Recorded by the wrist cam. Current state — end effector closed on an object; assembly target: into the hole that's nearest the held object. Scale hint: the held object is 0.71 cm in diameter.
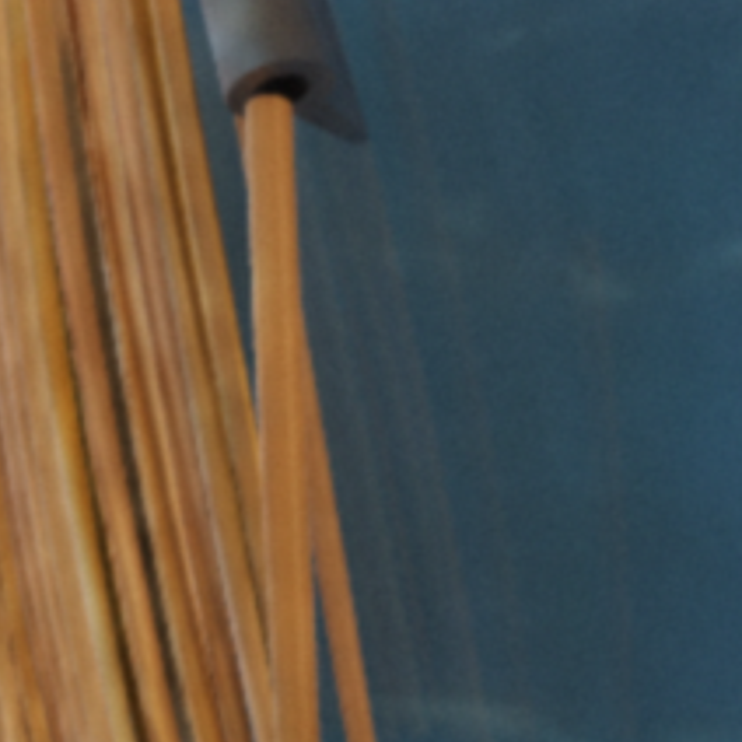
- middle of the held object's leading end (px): (268, 103)
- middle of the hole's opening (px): (281, 91)
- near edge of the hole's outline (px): (277, 76)
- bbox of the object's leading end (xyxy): [245, 94, 291, 113]
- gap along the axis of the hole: 3 mm
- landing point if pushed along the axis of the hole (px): (264, 86)
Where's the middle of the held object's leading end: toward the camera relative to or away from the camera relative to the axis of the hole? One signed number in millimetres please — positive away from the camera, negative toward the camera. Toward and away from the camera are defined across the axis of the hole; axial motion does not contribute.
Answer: -3
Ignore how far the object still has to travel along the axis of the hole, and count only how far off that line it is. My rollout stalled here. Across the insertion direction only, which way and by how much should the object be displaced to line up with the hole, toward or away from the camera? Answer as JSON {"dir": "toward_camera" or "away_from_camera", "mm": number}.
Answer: {"dir": "away_from_camera", "mm": 3}
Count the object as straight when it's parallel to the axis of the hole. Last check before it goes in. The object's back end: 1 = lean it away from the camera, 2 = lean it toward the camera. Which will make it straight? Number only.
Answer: 2
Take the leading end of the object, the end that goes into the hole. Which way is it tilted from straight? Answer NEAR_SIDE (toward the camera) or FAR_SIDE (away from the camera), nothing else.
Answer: NEAR_SIDE
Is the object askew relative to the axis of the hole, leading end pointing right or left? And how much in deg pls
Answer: right, 11°
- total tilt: 12°
